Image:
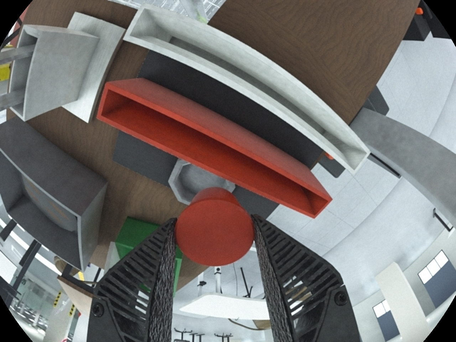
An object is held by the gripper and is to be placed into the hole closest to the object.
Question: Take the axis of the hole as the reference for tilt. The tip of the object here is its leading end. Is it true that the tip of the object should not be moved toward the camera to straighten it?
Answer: No
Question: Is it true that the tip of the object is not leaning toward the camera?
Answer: Yes
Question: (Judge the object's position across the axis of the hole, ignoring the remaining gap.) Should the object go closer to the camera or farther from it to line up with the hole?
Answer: Farther
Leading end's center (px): (214, 209)
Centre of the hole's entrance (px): (201, 184)
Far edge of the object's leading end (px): (212, 230)
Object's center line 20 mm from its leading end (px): (214, 224)
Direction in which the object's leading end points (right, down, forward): [-0.07, -0.21, 0.98]
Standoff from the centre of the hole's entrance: 38 mm
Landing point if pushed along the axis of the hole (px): (215, 179)
